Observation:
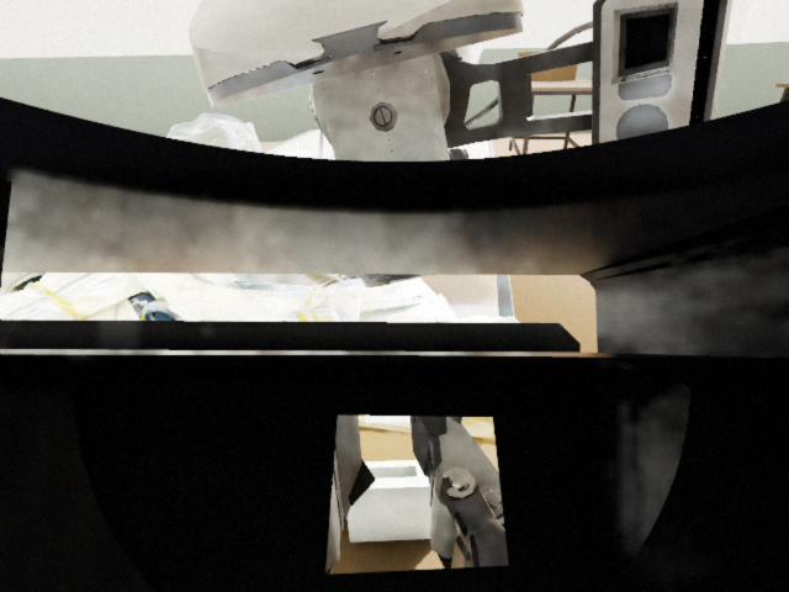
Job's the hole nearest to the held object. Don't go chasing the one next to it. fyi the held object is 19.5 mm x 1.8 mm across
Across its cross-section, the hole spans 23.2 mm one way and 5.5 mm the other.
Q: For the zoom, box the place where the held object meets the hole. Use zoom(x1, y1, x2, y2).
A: zoom(310, 380, 440, 510)
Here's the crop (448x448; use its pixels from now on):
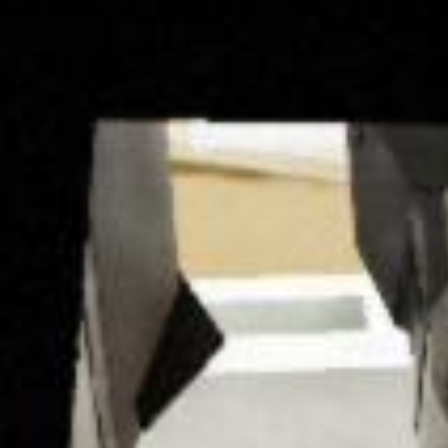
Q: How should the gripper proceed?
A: It's lined up and straight, so push it straight in.
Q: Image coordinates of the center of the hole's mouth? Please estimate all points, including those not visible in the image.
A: (276, 316)
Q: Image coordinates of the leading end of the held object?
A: (272, 143)
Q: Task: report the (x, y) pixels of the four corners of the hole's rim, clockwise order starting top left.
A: (185, 302), (365, 295), (368, 331), (184, 339)
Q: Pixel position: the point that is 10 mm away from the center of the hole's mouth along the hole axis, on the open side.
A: (274, 262)
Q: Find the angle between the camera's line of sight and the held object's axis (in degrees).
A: 46°
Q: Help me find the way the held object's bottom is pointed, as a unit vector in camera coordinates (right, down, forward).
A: [0.01, 0.89, 0.46]
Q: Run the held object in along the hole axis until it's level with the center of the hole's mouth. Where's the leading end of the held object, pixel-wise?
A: (278, 317)
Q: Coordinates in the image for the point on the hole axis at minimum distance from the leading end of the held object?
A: (270, 142)
